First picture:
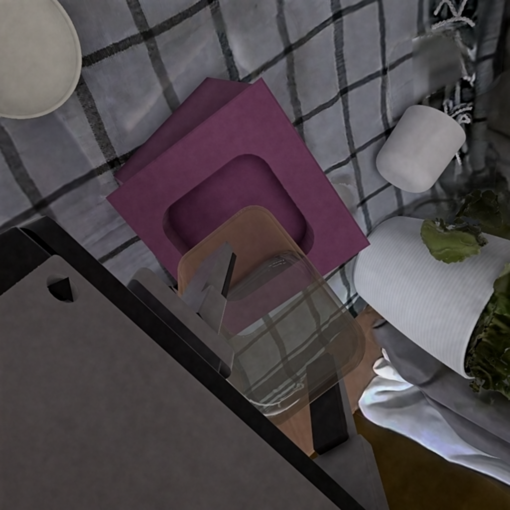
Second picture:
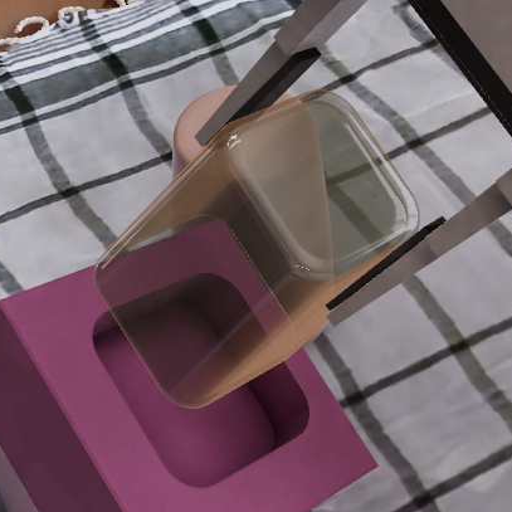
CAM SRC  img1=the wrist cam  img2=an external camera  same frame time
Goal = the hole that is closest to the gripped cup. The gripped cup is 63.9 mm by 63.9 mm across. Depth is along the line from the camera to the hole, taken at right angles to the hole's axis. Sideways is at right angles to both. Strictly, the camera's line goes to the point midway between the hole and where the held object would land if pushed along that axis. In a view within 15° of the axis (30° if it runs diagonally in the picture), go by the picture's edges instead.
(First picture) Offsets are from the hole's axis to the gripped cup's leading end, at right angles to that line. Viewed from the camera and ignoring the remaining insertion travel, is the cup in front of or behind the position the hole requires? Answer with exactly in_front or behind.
behind
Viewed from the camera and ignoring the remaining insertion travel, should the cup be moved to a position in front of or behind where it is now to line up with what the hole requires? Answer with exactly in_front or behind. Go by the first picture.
in_front
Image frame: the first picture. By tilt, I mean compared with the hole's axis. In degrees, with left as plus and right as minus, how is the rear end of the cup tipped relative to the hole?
-5°
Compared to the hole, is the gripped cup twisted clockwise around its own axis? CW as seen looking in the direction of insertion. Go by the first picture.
No
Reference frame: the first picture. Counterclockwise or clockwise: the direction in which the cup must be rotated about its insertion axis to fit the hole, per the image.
clockwise
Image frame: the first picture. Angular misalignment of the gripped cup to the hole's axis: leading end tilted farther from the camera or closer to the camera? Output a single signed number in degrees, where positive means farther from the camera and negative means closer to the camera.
4
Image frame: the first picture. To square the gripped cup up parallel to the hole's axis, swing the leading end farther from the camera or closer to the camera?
Closer
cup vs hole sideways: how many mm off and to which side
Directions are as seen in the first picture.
2.4 mm, right
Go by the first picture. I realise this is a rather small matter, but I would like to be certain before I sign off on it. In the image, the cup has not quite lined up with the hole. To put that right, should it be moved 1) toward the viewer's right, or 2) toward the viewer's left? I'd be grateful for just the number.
2
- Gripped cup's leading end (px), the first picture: (247, 274)
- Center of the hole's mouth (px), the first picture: (239, 231)
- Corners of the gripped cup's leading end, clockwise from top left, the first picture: (168, 267), (257, 195), (323, 280), (238, 346)
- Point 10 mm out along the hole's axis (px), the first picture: (239, 236)
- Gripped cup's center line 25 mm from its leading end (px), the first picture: (253, 288)
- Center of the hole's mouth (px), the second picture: (205, 374)
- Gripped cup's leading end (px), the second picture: (198, 306)
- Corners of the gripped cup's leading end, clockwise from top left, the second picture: (78, 264), (215, 202), (309, 346), (178, 421)
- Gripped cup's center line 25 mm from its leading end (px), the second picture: (228, 276)
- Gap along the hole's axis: 3.8 mm
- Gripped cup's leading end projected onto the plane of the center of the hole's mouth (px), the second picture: (193, 311)
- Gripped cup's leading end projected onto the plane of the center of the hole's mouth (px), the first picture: (247, 271)
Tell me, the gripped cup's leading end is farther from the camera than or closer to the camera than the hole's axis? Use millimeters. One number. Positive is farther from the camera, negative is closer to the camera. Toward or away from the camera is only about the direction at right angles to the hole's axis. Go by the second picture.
15.6
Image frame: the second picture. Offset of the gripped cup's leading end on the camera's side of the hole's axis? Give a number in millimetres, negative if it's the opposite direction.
-15.6
